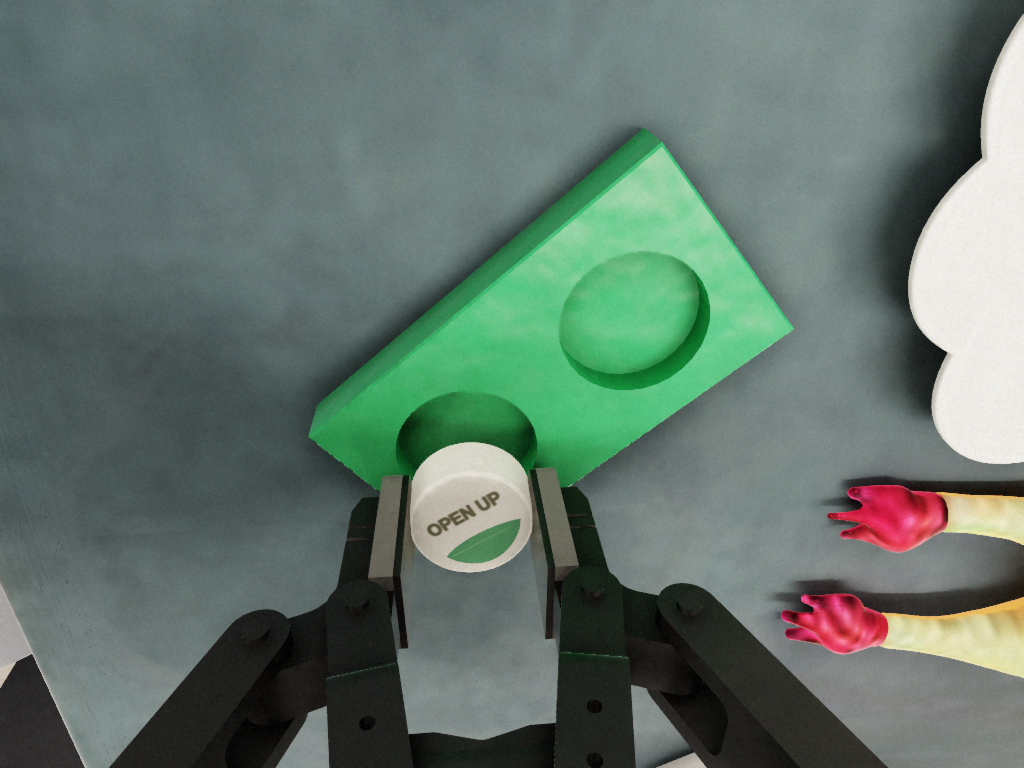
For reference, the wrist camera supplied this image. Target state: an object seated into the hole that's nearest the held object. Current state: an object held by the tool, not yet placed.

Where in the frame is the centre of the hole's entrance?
x=467, y=451
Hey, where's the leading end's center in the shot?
x=470, y=492
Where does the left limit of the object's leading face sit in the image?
x=410, y=496
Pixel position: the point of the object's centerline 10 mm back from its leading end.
x=471, y=516
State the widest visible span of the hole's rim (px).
142 px
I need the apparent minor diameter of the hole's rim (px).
115 px
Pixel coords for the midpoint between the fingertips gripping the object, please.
x=471, y=515
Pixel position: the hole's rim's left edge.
x=395, y=455
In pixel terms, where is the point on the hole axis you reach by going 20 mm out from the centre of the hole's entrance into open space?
x=469, y=501
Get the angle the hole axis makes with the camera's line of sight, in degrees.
36°
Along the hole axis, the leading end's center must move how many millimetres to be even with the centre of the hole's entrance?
3.1 mm
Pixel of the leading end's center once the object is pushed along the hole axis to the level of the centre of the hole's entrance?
x=469, y=485
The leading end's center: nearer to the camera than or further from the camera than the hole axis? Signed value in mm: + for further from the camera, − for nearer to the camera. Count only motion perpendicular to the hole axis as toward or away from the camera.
11.3
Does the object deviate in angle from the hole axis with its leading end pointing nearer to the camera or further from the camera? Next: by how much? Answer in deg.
further, 4°
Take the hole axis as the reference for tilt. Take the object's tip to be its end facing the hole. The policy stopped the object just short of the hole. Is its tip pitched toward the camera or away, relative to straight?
Its tip is pitched away from the camera.
